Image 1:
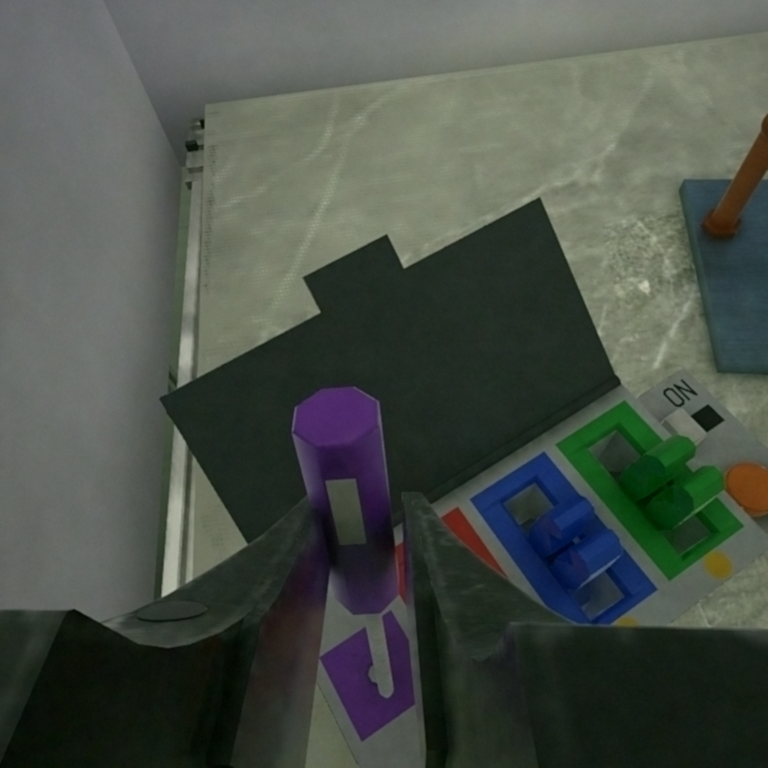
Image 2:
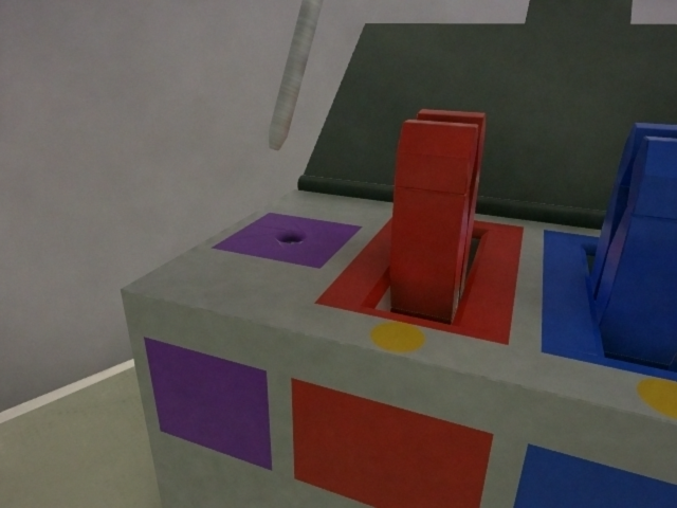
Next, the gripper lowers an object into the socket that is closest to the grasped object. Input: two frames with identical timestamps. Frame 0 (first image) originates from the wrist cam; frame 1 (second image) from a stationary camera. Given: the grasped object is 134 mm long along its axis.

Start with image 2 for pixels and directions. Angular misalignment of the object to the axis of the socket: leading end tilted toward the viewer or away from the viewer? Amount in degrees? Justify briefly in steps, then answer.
If it were straight, the object would be seen about 78° from end-on
It's seen about 89° from end-on
Its rear end leans 89 - 78 = 11° away from the viewer, so its leading end points toward the viewer
Answer: Toward, 11°
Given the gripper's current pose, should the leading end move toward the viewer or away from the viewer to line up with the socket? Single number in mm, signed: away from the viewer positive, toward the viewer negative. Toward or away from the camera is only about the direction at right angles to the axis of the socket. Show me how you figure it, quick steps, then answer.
Leading end at [273, 149], socket at [291, 236]
Gap along the axis ≈ 28.1 mm
Pushed straight in, it lands at [277, 249]
Its miss has a component of 11.9 px toward the viewer
Scale that way ≈ 1.31 px/mm
Offset = 11.9 / 1.31 = 9.1 mm
Answer: 9.1
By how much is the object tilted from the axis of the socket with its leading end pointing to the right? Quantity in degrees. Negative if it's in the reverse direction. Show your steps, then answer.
Leading end at [273, 149]
30 mm back along its center line: [304, 31]
If it were straight, that would be at [268, 21]
The difference has a component of 36.1 px to the right
At about 4.15 px/mm, that's 36.1 / 4.15 = 8.7 mm
Its rear end leans asin(8.7 / 30) = 17° that way, so its leading end points to the left
Answer: -17
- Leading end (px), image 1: [387, 693]
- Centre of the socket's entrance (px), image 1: [376, 672]
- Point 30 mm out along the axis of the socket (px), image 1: [369, 667]
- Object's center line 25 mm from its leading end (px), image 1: [381, 661]
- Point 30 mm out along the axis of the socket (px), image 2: [288, 136]
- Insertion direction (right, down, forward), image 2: [-0.01, 0.91, 0.41]
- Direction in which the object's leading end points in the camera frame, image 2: [-0.28, 0.94, 0.18]
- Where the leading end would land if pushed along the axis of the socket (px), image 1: [392, 695]
